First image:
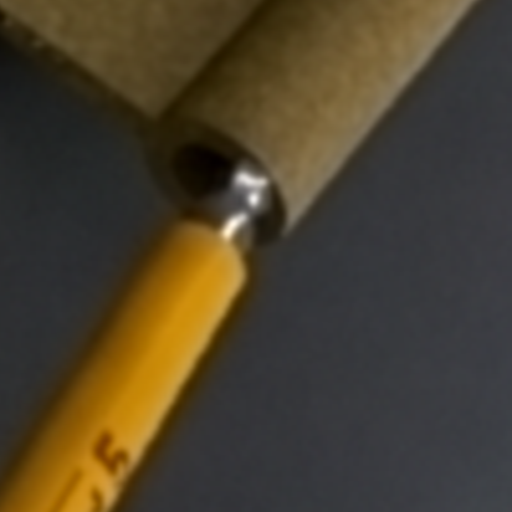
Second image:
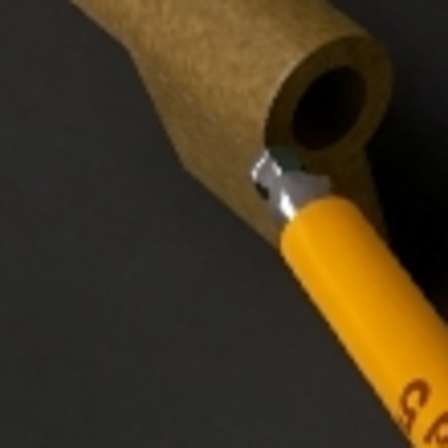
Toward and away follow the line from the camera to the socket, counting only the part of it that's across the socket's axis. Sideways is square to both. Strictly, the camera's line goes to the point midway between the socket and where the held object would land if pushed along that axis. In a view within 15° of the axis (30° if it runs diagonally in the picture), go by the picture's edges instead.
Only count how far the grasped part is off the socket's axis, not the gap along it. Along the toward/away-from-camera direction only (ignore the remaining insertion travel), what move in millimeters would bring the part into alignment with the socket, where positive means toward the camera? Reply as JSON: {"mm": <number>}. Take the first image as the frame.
{"mm": -9}
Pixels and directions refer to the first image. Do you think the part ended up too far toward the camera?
Yes
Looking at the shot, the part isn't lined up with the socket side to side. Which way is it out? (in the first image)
Right
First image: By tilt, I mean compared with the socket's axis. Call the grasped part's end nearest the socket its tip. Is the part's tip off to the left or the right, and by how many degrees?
The left, 6°
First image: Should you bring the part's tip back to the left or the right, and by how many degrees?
The right, 6°
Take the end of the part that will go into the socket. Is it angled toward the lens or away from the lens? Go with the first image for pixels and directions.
Away from the lens
